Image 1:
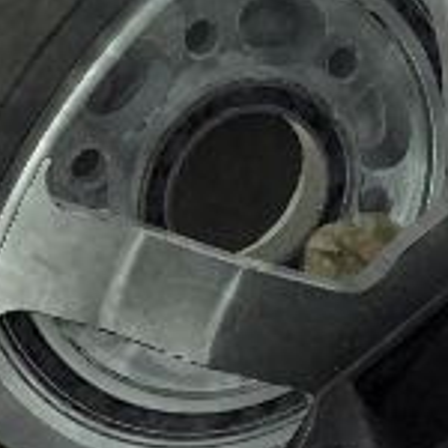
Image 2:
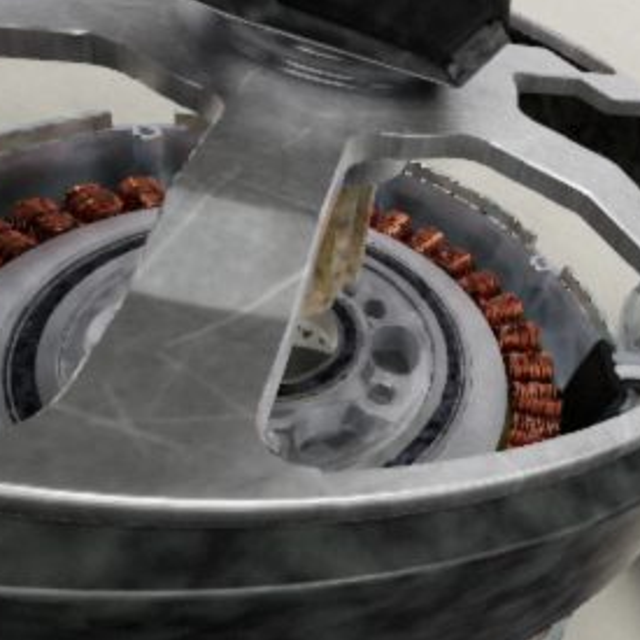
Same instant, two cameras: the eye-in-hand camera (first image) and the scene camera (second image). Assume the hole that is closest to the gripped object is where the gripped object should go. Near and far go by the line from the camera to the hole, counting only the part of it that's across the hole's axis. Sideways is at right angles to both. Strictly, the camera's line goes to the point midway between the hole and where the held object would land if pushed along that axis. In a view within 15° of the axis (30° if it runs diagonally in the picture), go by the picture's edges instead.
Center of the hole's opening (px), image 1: (250,193)
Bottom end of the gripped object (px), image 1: (334,254)
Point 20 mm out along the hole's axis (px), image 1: (358,272)
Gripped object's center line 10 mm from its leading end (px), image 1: (391,296)
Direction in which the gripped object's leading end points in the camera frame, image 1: [-0.47, -0.20, 0.86]
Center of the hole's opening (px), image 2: (272,331)
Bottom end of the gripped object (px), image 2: (303,297)
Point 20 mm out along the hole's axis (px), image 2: (286,193)
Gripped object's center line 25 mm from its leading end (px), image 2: (329,78)
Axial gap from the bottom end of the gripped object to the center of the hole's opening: 0.95 cm
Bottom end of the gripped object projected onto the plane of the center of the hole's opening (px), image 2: (295,356)
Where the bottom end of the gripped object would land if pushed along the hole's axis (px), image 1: (285,218)
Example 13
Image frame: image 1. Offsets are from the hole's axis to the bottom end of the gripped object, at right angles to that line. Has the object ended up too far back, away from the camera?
Yes
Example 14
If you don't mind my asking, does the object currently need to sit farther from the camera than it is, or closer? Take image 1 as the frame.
closer
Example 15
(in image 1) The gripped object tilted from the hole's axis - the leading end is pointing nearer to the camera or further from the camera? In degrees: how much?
Further, 1 degree
